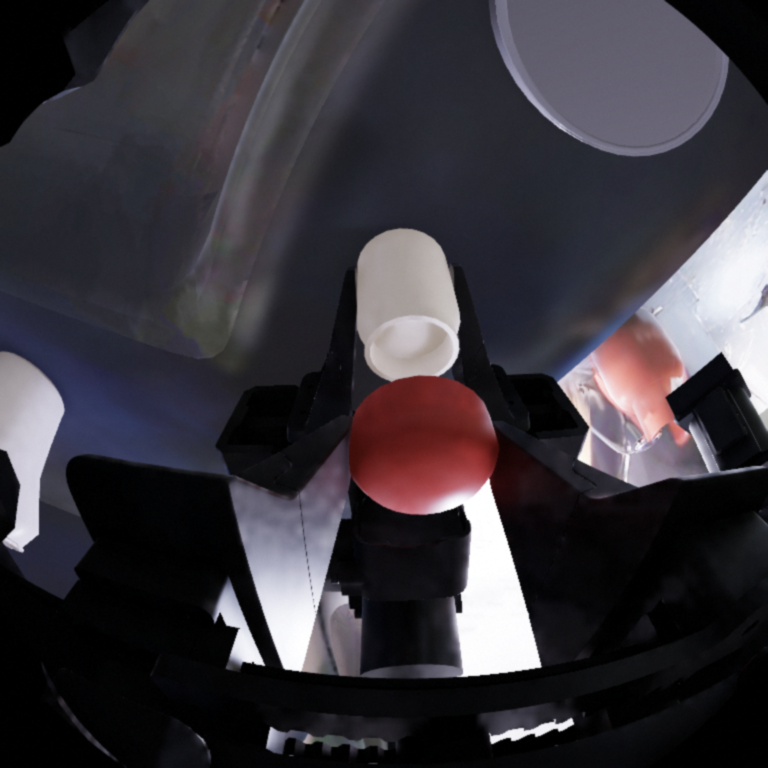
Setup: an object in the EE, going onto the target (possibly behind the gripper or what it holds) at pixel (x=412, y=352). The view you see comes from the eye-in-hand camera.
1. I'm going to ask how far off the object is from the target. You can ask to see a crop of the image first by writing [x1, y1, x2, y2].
[320, 260, 580, 520]
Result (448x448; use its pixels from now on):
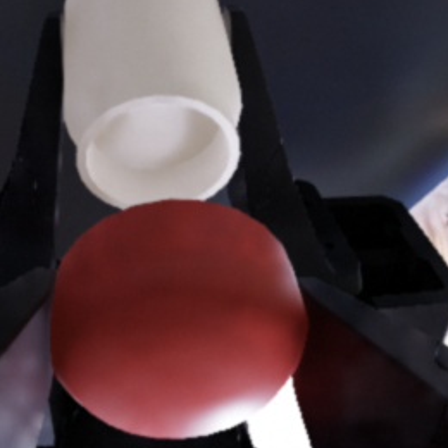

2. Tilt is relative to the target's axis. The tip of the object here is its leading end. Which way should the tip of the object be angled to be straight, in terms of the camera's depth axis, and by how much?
Toward the camera, 15.2°

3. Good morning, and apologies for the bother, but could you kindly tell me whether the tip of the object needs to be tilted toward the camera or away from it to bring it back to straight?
Toward

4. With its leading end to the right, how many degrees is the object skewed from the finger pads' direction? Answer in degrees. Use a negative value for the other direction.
-0.6

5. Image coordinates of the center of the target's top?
[158, 159]

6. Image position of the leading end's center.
[174, 300]

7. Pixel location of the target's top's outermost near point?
[151, 95]

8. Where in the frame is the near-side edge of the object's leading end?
[164, 199]

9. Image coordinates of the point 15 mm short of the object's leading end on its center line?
[179, 364]

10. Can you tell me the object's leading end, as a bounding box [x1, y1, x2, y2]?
[53, 198, 293, 379]

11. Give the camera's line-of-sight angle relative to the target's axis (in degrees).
44.9°

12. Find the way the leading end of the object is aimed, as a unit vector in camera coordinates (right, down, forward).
[0.02, -0.56, 0.83]

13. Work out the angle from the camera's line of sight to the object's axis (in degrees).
42.3°

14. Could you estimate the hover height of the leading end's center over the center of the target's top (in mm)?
34.3 mm

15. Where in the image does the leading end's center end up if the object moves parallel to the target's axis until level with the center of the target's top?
[159, 160]

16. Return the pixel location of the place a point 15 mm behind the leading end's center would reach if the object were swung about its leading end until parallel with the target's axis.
[181, 378]
